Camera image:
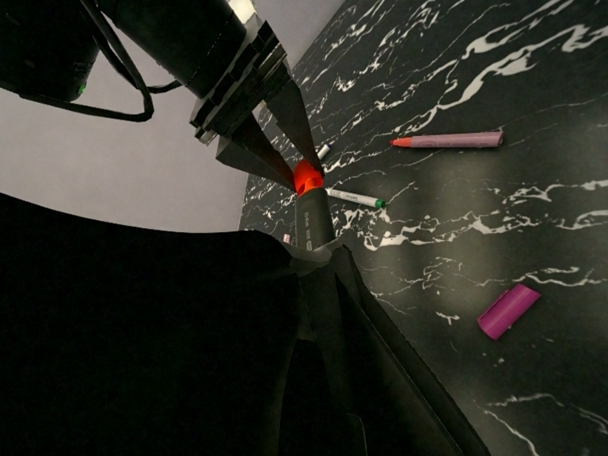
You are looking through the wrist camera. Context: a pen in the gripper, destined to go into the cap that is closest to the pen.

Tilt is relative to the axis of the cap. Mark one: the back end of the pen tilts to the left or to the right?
left
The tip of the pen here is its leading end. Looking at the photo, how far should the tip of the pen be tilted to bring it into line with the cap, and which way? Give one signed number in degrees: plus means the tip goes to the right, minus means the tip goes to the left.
-6°
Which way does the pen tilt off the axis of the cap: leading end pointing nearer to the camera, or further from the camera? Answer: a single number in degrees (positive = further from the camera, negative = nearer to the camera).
8
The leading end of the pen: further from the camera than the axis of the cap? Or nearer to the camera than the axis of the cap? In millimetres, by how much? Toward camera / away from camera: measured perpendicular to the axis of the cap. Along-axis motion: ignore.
11.5 mm nearer
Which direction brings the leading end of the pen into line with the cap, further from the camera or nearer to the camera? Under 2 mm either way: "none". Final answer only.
Further
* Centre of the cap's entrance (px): [309, 187]
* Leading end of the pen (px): [309, 178]
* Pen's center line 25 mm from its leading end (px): [310, 197]
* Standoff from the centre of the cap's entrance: 1.2 mm
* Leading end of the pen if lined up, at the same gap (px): [310, 188]
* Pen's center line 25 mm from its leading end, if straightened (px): [315, 199]
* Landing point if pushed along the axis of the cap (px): [308, 177]
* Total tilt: 10°
